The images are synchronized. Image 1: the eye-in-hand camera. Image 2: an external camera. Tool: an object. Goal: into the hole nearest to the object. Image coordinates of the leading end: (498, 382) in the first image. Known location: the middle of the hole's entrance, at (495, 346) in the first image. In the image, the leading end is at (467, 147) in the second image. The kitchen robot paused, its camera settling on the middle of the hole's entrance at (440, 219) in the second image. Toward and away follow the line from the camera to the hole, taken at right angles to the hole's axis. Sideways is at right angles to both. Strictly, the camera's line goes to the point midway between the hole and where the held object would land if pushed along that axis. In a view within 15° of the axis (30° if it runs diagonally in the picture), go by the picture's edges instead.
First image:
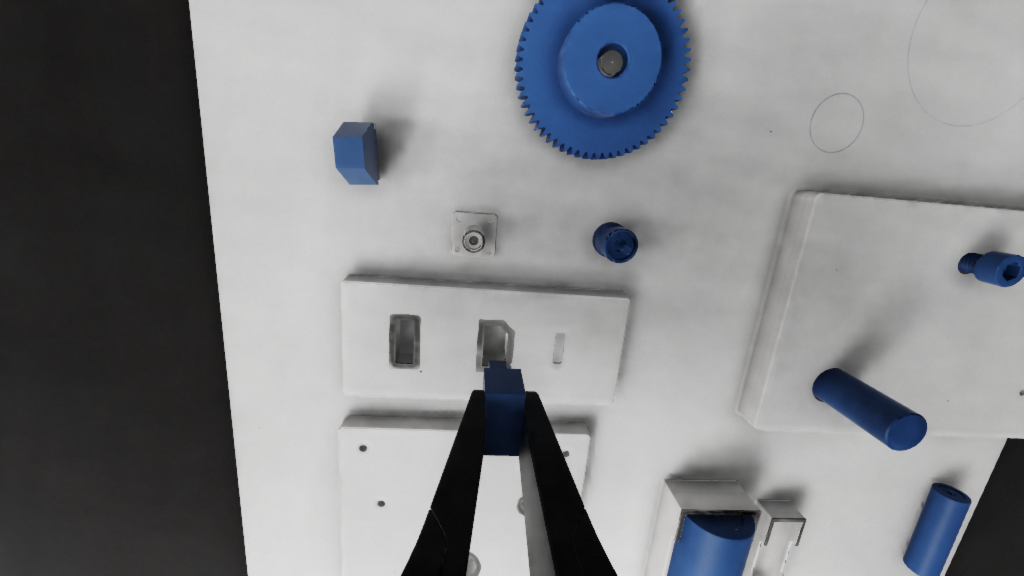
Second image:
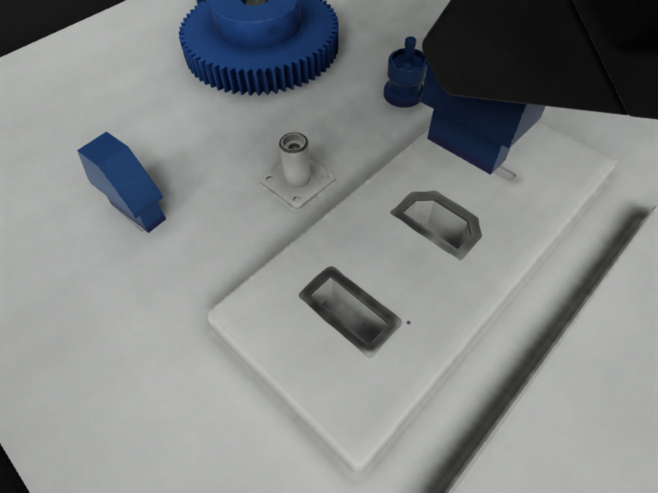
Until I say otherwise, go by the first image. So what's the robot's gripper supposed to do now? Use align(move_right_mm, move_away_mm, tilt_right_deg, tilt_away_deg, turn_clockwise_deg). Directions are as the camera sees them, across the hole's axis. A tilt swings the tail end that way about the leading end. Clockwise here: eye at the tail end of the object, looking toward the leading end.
align(-0.1, -1.6, 0, 0, 0)
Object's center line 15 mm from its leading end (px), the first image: (501, 404)
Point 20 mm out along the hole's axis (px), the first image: (497, 368)
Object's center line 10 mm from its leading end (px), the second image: (478, 111)
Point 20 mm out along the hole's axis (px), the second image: (454, 167)
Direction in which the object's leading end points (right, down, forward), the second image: [0.02, 0.57, 0.82]
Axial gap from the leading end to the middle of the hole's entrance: 27 mm
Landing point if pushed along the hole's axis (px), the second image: (445, 221)
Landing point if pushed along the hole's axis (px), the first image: (495, 350)
